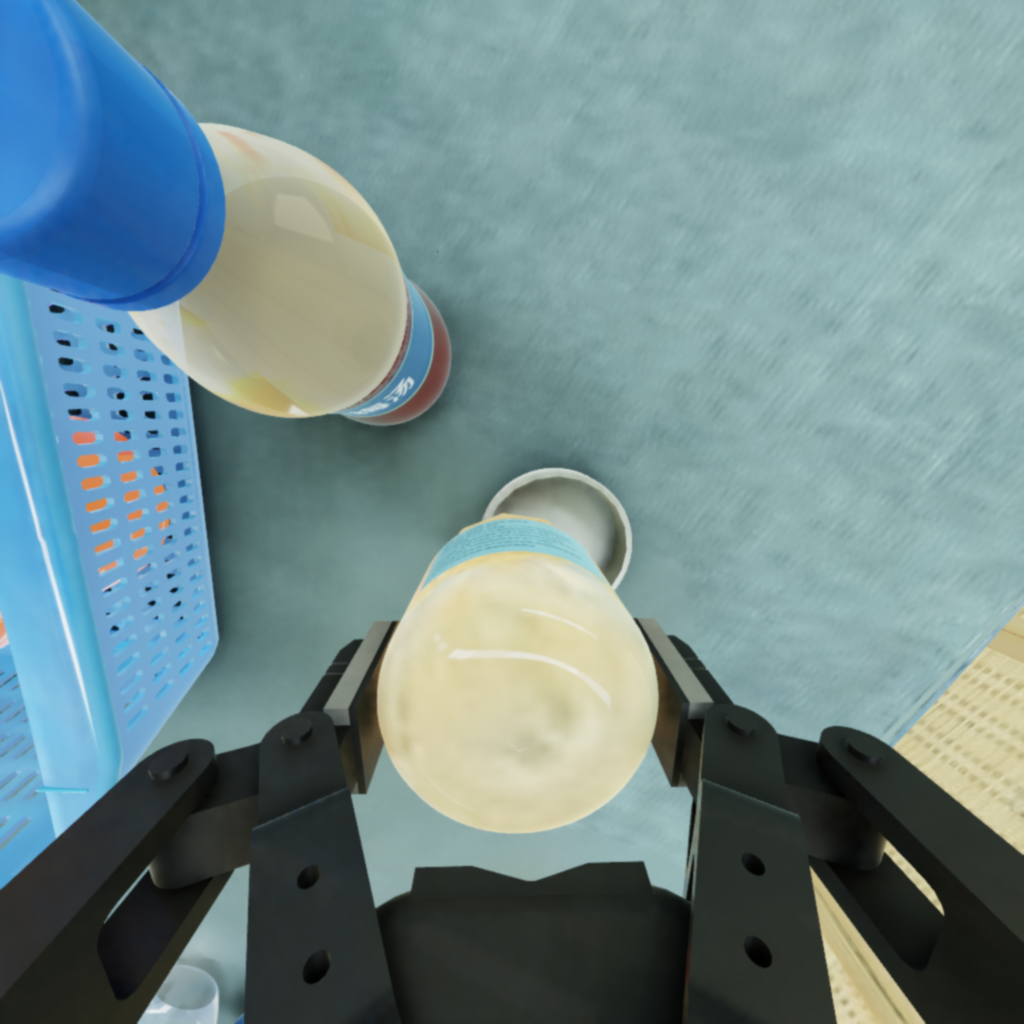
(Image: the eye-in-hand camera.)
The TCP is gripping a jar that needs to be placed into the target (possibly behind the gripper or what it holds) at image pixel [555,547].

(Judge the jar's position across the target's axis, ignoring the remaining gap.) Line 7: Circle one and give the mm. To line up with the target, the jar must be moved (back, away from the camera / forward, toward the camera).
Forward, toward the camera, 5.8 mm
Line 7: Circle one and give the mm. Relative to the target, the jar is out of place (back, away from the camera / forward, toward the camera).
Back, away from the camera, 5.8 mm
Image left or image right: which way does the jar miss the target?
Image left
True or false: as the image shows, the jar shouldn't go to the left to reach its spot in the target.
True
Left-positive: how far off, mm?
21.6 mm
